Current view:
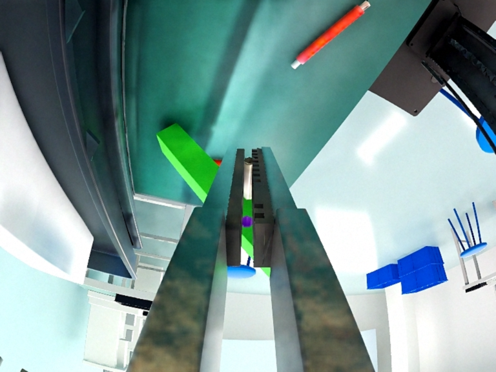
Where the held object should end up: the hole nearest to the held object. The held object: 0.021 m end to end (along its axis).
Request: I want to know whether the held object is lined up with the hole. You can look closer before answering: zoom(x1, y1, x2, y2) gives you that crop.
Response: zoom(220, 140, 320, 240)
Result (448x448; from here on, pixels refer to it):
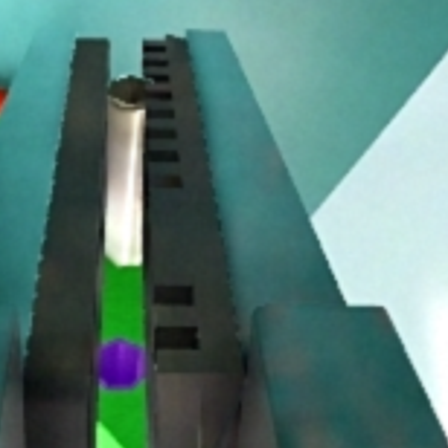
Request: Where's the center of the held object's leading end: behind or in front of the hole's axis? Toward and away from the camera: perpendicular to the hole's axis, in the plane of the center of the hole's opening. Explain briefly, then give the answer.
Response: Leading end at [127, 249], hole at [118, 364]
Gap along the axis ≈ 14.5 mm
Pushed straight in, it lands at [124, 324]
Its miss has a component of 40.5 px away from the viewer
Scale that way ≈ 8.63 px/mm
Offset = 40.5 / 8.63 = 4.7 mm
So: Behind
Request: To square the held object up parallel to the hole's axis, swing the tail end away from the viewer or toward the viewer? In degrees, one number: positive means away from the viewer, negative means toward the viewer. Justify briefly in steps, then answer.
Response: Leading end at [127, 249]
20 mm back along its center line: [131, 100]
If it were straight, that would be at [131, 109]
The difference has a component of 9.4 px away from the viewer
At about 9.84 px/mm, that's 9.4 / 9.84 = 1.0 mm
Its tail end leans asin(1.0 / 20) = 3° that way, so its leading end points toward the viewer
So: -3
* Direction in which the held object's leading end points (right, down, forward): [-0.01, 0.61, 0.79]
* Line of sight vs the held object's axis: 35 degrees
